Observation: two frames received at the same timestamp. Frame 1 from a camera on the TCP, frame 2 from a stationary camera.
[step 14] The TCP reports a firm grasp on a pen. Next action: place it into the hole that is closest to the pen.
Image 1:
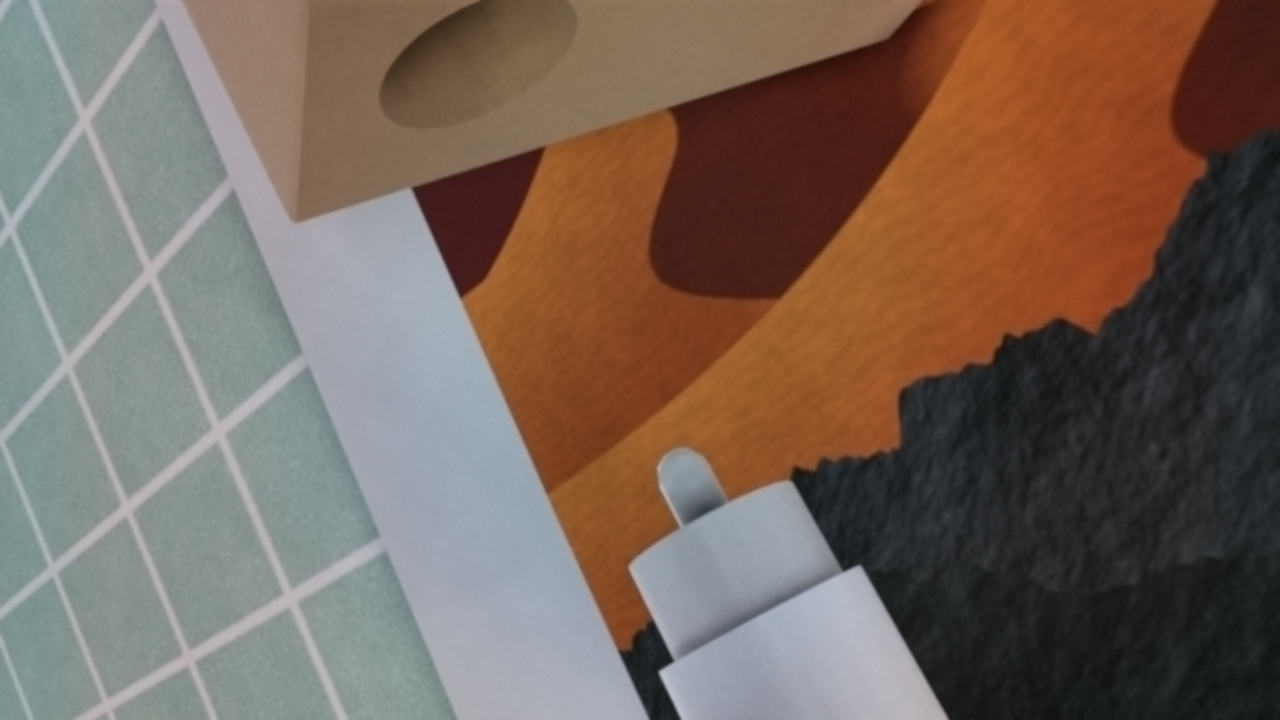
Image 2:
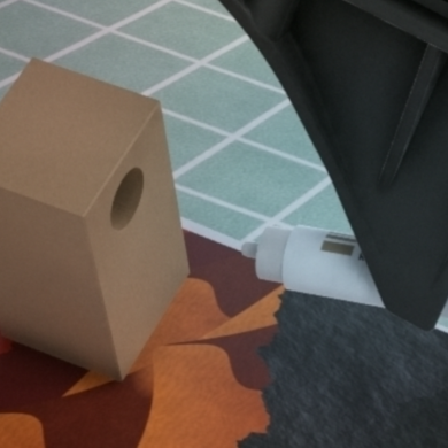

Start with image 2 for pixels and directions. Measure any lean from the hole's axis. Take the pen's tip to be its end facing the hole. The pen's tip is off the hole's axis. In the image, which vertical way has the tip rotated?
Down
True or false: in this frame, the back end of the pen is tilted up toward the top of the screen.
True
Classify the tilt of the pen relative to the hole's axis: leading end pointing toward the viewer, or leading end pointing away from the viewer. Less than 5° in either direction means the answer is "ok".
ok
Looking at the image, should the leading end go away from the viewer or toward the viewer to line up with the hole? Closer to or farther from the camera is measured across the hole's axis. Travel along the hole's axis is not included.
away
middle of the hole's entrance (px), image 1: [481, 64]
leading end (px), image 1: [671, 451]
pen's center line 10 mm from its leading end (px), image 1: [737, 576]
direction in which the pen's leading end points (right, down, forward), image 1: [-0.45, -0.84, 0.30]
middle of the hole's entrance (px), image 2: [127, 199]
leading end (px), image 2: [241, 247]
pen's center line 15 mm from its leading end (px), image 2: [300, 258]
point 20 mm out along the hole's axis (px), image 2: [199, 225]
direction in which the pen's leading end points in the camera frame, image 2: [-0.95, -0.17, 0.28]
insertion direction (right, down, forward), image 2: [-0.90, -0.32, 0.29]
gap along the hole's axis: 32.5 mm
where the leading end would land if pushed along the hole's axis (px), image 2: [123, 204]
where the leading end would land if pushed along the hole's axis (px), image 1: [473, 81]
